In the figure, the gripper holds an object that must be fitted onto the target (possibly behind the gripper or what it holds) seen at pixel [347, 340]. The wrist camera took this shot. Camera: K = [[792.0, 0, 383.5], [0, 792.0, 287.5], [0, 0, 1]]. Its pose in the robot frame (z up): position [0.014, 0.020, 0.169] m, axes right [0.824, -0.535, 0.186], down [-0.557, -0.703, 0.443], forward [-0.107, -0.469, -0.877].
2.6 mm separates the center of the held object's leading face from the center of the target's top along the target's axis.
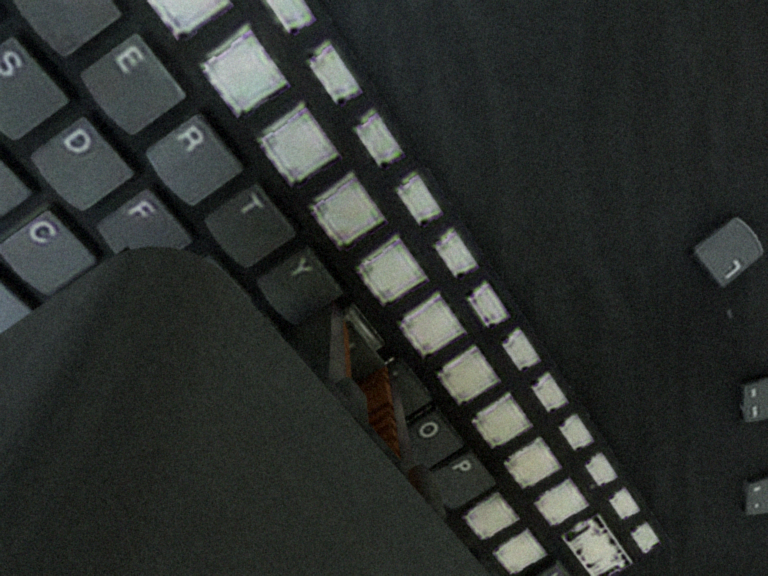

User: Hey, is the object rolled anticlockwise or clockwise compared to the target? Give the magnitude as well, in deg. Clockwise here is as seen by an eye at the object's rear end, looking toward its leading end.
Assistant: Anticlockwise, 1°
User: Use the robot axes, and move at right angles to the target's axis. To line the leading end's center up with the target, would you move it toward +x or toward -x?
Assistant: +x
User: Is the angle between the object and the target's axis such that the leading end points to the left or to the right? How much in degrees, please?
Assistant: Right, 7°
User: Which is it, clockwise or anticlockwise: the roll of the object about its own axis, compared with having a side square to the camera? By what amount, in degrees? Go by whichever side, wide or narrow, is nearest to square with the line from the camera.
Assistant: Anticlockwise, 33°
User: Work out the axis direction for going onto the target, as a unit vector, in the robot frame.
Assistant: [0.00, 0.00, -1.00]
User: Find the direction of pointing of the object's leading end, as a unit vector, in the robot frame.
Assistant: [0.10, -0.06, -0.99]
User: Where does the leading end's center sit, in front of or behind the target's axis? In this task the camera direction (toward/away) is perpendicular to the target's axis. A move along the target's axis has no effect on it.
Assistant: Behind
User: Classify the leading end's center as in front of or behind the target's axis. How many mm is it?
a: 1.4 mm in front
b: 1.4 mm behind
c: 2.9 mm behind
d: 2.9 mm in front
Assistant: c
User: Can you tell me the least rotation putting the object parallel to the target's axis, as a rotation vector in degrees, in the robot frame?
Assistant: [3, 6, 0]
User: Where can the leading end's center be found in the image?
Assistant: [342, 358]
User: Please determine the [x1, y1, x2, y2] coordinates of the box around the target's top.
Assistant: [308, 305, 385, 373]
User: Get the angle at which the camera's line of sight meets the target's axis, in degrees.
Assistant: 31°
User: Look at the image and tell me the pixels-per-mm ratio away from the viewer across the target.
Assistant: 3.5
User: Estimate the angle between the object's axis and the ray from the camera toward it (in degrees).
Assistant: 32°
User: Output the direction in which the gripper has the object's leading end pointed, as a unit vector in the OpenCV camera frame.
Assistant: [-0.07, -0.46, 0.89]
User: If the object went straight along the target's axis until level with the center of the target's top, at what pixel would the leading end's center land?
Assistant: [340, 352]
